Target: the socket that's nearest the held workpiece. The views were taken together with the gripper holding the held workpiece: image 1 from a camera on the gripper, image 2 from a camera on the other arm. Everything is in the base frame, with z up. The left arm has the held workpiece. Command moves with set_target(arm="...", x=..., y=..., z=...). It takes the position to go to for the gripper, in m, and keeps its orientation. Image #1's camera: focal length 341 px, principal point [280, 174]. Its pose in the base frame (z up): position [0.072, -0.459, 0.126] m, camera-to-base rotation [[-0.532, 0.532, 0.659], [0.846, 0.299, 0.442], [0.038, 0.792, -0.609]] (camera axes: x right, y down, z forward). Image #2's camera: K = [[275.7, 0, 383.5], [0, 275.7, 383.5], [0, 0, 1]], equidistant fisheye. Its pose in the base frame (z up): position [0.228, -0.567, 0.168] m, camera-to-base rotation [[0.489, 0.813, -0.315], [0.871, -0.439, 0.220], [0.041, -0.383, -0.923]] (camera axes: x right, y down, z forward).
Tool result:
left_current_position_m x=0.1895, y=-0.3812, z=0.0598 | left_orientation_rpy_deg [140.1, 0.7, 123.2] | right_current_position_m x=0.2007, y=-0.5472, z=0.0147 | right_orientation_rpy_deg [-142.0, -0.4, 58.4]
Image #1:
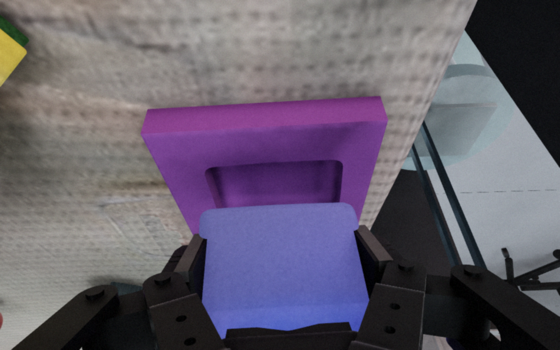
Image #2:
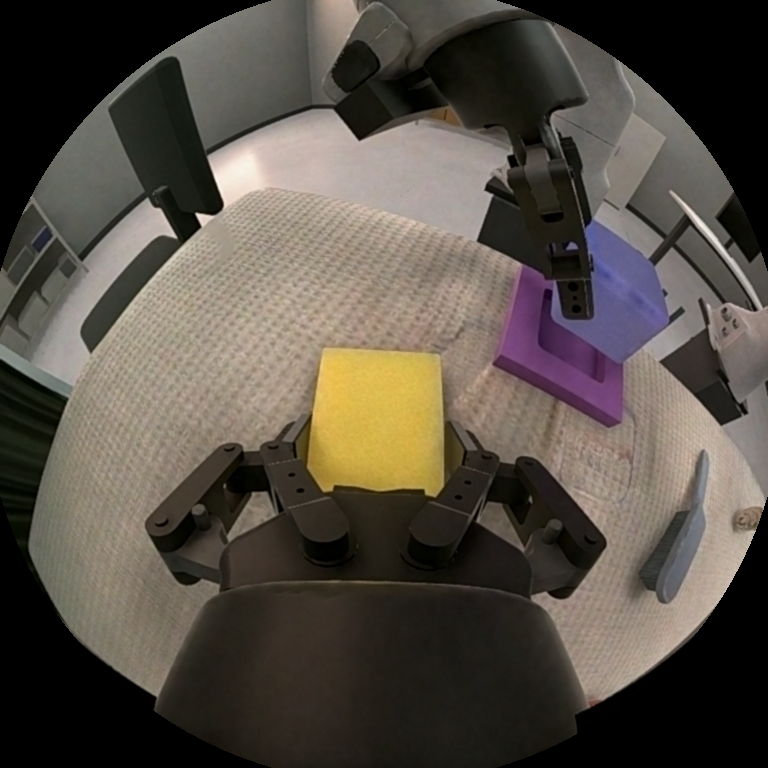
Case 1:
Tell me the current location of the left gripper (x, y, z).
x=0.1895, y=-0.3812, z=0.0598
